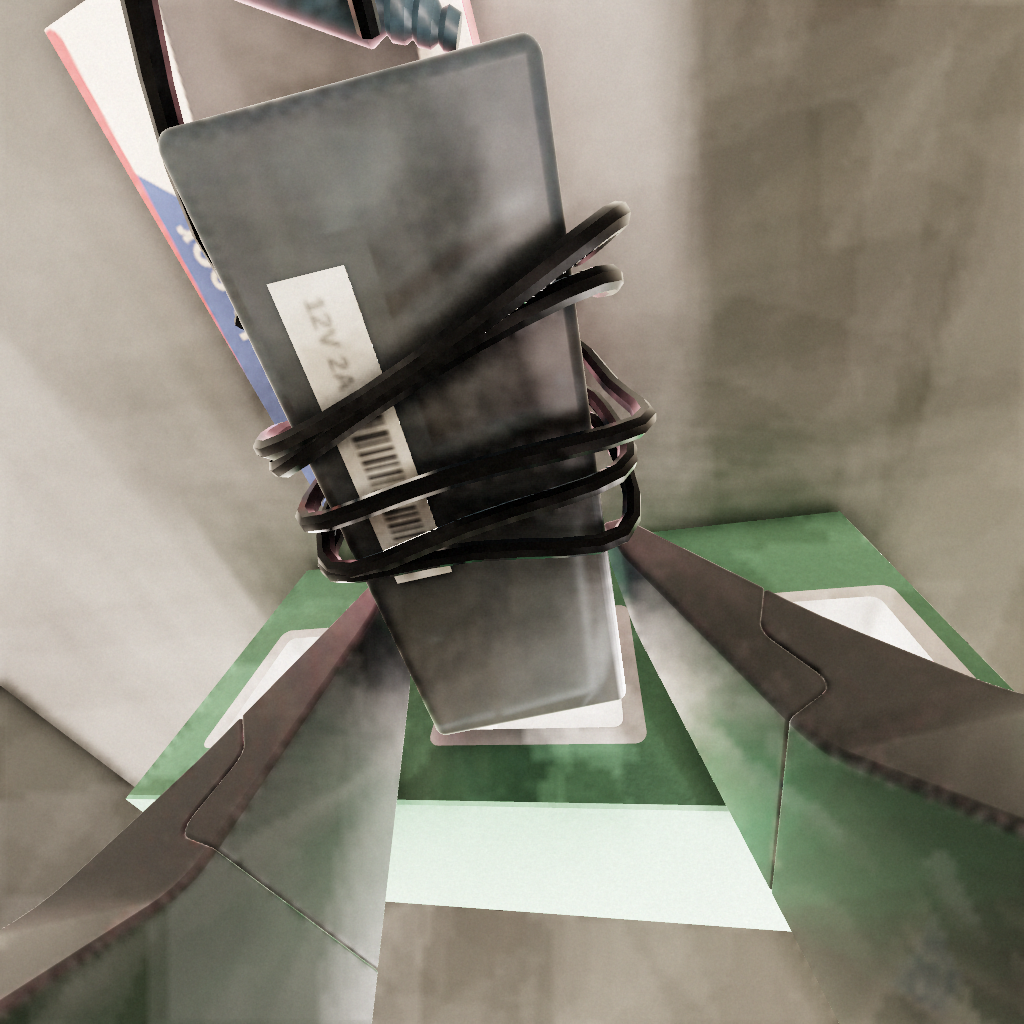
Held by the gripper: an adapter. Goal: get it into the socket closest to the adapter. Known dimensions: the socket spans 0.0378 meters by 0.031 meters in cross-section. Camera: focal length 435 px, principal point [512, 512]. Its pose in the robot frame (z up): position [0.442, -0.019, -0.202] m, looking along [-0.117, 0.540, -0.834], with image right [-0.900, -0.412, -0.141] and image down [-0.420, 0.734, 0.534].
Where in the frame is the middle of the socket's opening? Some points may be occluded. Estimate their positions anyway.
[538, 667]
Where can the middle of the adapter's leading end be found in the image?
[525, 660]
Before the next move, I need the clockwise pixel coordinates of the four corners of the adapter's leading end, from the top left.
[448, 628], [592, 598], [629, 702], [438, 740]
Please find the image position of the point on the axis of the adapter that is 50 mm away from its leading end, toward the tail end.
[465, 450]
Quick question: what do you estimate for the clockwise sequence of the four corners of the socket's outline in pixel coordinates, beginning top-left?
[475, 625], [612, 615], [624, 726], [449, 729]
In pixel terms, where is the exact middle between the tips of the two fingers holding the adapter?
[495, 573]
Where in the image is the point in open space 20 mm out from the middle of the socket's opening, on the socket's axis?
[520, 607]
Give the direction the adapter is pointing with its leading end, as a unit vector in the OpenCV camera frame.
[0.21, 0.85, 0.48]
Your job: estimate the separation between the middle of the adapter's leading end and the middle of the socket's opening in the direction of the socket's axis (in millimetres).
10.3 mm
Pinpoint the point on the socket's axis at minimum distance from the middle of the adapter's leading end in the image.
[529, 638]
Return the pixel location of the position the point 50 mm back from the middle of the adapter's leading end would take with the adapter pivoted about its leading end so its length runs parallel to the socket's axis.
[462, 453]
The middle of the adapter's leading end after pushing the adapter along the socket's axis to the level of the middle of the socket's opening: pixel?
[534, 690]
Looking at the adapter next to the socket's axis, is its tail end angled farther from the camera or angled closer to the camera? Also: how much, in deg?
Farther, 1°
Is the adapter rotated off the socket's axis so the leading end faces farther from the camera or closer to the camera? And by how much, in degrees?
Closer, 1°
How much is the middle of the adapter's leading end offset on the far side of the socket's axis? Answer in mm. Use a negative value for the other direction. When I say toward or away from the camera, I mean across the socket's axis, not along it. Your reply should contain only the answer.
-5.7
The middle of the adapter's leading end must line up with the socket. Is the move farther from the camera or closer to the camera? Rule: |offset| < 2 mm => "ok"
Farther
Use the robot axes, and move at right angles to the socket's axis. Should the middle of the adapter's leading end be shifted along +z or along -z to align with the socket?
-z
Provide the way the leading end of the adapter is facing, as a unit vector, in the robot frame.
[-0.60, 0.80, 0.02]
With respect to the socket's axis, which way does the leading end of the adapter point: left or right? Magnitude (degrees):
Left, 1°
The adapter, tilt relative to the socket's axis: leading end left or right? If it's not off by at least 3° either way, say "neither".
neither
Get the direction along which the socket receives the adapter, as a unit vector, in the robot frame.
[-0.61, 0.79, 0.00]
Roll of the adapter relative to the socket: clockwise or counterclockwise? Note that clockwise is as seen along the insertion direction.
Counterclockwise
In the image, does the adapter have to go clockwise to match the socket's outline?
Yes.
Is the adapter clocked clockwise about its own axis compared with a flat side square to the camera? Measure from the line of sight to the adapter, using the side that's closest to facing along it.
Yes
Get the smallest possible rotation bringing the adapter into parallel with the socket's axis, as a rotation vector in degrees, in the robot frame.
[-1, -1, 0]
